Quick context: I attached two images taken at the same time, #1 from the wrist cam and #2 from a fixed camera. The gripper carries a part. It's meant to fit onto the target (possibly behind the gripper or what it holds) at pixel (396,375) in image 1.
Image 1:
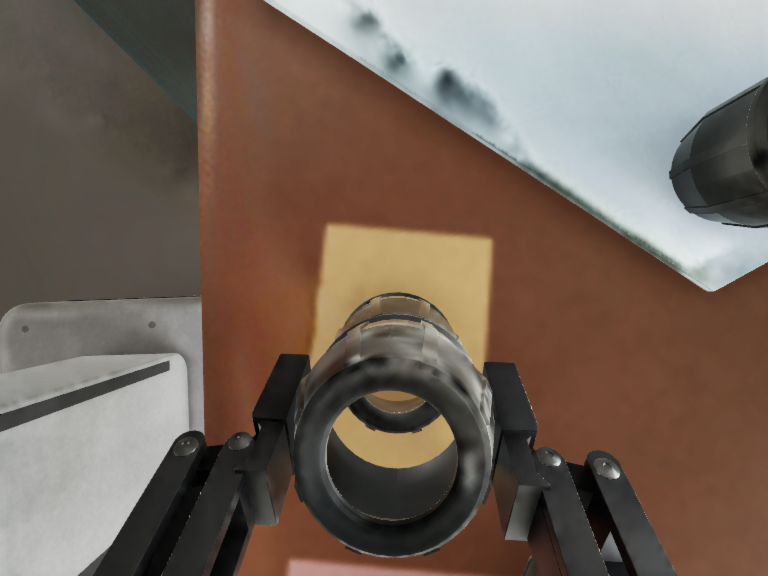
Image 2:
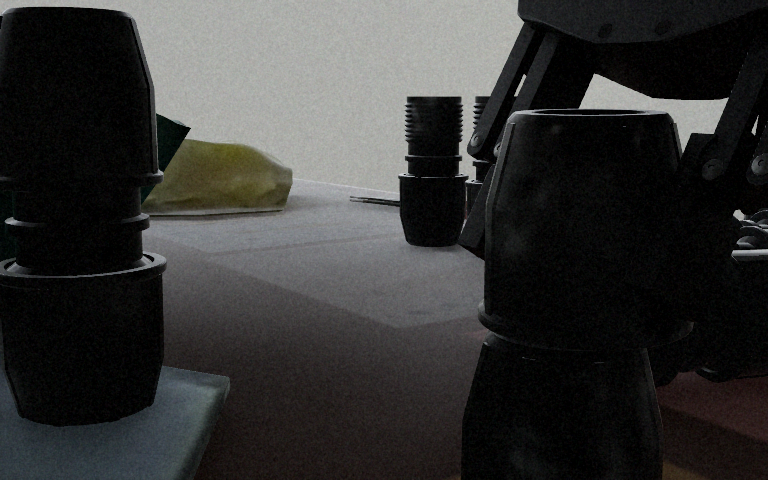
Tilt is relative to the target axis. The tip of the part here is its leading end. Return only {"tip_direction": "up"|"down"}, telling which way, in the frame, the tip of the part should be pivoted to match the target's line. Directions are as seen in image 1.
{"tip_direction": "up"}
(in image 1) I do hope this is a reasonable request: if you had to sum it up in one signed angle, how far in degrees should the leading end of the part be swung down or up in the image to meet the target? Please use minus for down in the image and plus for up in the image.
+1.6°
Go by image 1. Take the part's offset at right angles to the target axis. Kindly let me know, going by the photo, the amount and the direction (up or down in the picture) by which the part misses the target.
Down, 5.7 mm
